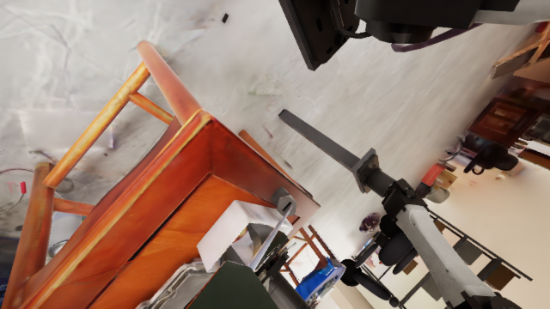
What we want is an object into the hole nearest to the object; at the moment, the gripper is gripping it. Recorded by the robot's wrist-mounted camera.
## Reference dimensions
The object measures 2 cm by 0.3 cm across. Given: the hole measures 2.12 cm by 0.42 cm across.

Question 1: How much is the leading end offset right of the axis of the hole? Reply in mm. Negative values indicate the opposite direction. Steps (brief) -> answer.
Leading end at (288, 211), hole at (286, 207)
Gap along the axis ≈ 1.9 mm
Pushed straight in, it lands at (288, 210)
Its miss has a component of 1.7 px right
Scale that way ≈ 0.61 px/mm
Offset = 1.7 / 0.61 = 2.8 mm
Final answer: +2.8
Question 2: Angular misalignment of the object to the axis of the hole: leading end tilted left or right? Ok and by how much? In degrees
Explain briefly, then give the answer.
Leading end at (288, 211)
50 mm back along its center line: (285, 215)
If it were straight, that would be at (286, 217)
The difference has a component of 1.7 px left
At about 0.73 px/mm, that's 1.7 / 0.73 = 2.3 mm
Its rear end leans asin(2.3 / 50) = 3° that way, so its leading end points right
Final answer: Right, 3°
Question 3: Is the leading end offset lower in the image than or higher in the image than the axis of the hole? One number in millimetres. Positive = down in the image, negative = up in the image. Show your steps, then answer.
Leading end at (288, 211), hole at (286, 207)
Gap along the axis ≈ 1.9 mm
Pushed straight in, it lands at (288, 210)
Its miss has a component of 3.7 px down in the image
Scale that way ≈ 0.63 px/mm
Offset = 3.7 / 0.63 = 5.9 mm
Final answer: +5.9
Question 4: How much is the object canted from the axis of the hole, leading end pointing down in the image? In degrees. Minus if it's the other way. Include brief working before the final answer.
Leading end at (288, 211)
50 mm back along its center line: (285, 215)
If it were straight, that would be at (286, 217)
The difference has a component of 1.3 px up in the image
At about 0.74 px/mm, that's 1.3 / 0.74 = 1.8 mm
Its rear end leans asin(1.8 / 50) = 2° that way, so its leading end points down in the image
Final answer: +2
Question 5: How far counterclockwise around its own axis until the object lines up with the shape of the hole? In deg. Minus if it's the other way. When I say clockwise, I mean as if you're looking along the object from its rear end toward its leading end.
-5
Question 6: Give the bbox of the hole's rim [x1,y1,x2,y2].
[281, 201, 292, 212]
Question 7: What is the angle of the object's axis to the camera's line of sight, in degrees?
9°
